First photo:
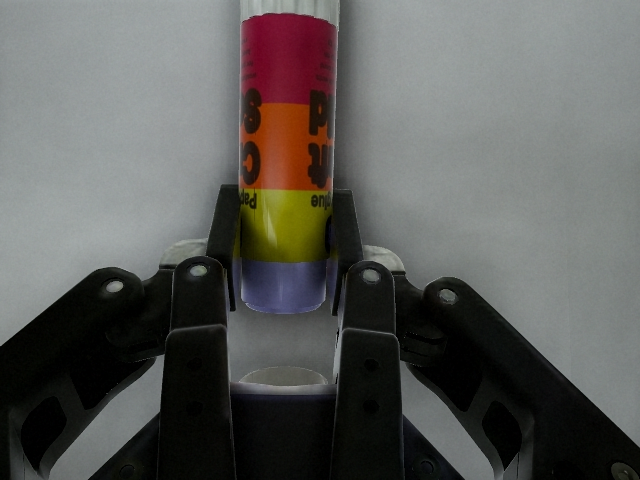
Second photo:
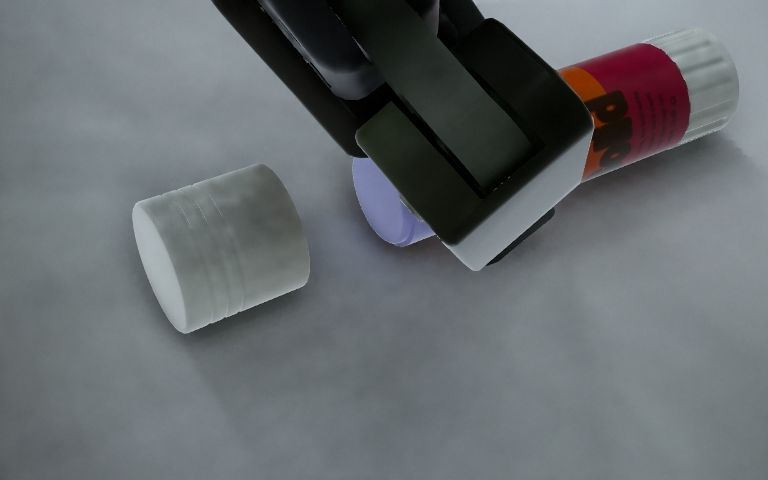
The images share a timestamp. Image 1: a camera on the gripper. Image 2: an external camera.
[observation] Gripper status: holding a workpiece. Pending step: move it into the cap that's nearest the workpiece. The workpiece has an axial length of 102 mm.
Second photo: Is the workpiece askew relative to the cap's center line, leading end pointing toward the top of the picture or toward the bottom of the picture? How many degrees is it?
0°
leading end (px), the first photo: (283, 304)
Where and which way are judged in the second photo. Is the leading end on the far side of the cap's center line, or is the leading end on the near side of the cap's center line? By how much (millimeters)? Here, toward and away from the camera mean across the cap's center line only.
2 mm to the far side
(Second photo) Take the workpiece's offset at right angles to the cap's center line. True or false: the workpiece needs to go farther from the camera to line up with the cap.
False
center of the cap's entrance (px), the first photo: (283, 382)
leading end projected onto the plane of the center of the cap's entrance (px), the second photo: (278, 231)
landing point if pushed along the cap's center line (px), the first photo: (282, 380)
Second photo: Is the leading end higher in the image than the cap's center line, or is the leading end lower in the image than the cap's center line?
lower
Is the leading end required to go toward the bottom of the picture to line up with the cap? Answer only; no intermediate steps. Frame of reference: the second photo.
no
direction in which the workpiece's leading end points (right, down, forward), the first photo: [-0.03, 0.99, 0.12]
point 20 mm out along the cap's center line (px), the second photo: (356, 197)
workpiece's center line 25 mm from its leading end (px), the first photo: (285, 226)
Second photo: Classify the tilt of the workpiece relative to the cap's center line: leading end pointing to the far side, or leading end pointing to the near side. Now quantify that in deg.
1° to the far side
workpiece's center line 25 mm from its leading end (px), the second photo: (465, 163)
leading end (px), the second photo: (376, 195)
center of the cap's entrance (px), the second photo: (278, 225)
